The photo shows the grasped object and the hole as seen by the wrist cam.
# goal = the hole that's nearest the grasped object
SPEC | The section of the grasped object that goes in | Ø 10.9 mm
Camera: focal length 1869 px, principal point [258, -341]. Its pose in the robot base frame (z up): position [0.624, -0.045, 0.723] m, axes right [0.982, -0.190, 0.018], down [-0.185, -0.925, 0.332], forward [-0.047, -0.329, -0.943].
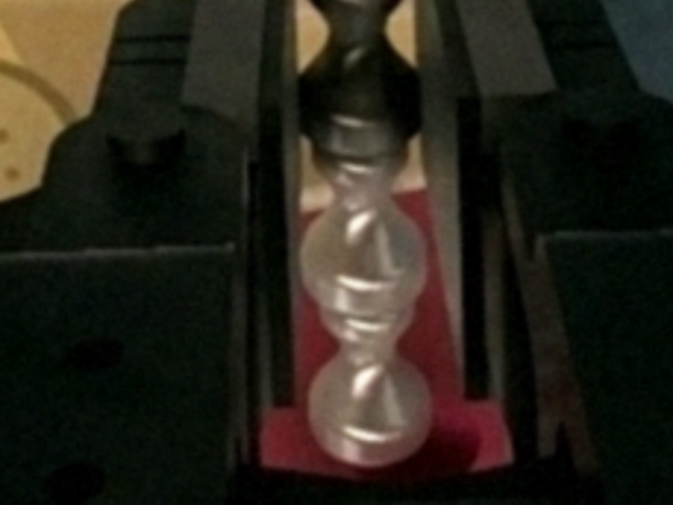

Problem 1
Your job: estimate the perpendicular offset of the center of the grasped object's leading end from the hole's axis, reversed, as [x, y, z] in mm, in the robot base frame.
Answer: [3.6, 0.0, 0.4]

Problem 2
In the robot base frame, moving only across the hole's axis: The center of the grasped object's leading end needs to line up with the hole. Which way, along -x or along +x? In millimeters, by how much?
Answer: 4 mm +x

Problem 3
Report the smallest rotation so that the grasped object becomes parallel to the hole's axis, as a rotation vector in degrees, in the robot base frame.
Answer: [0, 0, 8]

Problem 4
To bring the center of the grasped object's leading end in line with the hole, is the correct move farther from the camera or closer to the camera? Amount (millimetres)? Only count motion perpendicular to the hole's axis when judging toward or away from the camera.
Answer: 1 mm closer

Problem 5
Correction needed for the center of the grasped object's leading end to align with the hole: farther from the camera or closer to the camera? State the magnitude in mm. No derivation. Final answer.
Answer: 1 mm closer

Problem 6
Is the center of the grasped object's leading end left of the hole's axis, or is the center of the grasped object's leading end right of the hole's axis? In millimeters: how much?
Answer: 4 mm left

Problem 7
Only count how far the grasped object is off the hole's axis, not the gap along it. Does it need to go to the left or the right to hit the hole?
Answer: right

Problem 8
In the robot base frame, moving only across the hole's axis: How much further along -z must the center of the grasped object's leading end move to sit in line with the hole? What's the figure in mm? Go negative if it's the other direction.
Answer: 0

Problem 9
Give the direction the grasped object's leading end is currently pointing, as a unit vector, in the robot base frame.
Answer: [-0.14, -0.99, 0.00]
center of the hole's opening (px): [413, 443]
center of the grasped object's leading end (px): [370, 427]
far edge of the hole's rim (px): [403, 396]
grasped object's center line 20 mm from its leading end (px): [364, 242]
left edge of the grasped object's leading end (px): [310, 433]
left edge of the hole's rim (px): [346, 458]
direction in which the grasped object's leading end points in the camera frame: [0.05, 0.94, 0.33]
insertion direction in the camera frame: [0.19, 0.93, 0.33]
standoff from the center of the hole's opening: 2 mm
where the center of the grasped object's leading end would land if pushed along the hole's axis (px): [374, 447]
